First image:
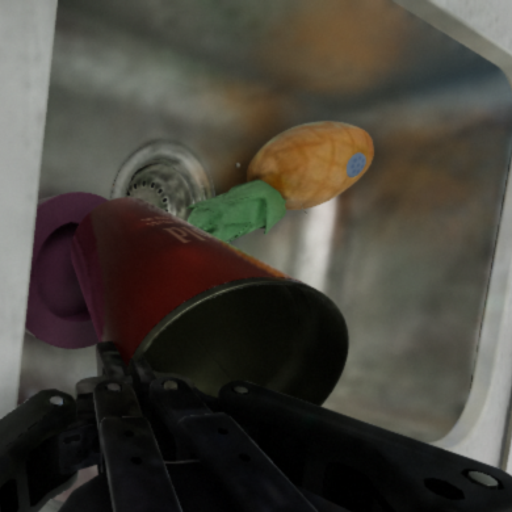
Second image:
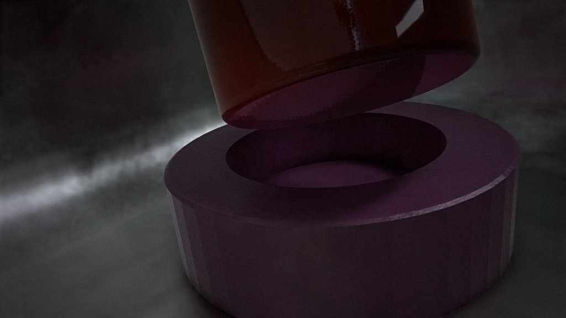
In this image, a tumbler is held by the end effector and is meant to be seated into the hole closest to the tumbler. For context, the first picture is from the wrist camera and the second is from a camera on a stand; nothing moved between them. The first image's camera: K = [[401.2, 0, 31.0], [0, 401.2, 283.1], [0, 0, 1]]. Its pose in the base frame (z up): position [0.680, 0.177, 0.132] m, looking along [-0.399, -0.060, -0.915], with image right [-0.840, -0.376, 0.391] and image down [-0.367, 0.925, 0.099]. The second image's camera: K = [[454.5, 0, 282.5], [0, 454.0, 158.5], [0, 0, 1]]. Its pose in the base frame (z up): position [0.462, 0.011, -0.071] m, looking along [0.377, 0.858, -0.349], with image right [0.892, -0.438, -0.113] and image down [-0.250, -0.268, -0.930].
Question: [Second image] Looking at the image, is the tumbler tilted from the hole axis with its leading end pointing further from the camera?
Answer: no
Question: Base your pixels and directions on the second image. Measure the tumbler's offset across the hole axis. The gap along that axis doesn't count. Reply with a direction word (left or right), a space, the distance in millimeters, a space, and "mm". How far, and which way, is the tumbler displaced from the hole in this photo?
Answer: right 5.5 mm
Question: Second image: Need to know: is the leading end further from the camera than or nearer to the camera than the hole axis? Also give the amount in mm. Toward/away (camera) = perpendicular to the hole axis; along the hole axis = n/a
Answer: 25.7 mm nearer
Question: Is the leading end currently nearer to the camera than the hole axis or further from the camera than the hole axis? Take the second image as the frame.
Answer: nearer
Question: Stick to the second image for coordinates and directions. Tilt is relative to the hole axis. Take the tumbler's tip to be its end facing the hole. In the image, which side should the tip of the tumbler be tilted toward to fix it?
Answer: Left
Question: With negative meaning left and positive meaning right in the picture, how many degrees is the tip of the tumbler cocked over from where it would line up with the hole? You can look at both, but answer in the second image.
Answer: 8.6°
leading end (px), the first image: (119,245)
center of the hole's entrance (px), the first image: (81,272)
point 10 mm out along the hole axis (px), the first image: (88,273)
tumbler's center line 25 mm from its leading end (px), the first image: (131,260)
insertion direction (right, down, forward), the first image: [-0.39, -0.10, 0.92]
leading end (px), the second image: (347,98)
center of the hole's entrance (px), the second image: (332,142)
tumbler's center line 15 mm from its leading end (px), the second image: (335,46)
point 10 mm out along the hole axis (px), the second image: (330,114)
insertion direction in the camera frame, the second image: [0.11, 0.93, 0.35]
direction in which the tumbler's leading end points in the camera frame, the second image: [0.21, 0.97, -0.09]
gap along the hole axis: 21.0 mm
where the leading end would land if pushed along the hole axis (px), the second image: (352,169)
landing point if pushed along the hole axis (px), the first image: (102,245)
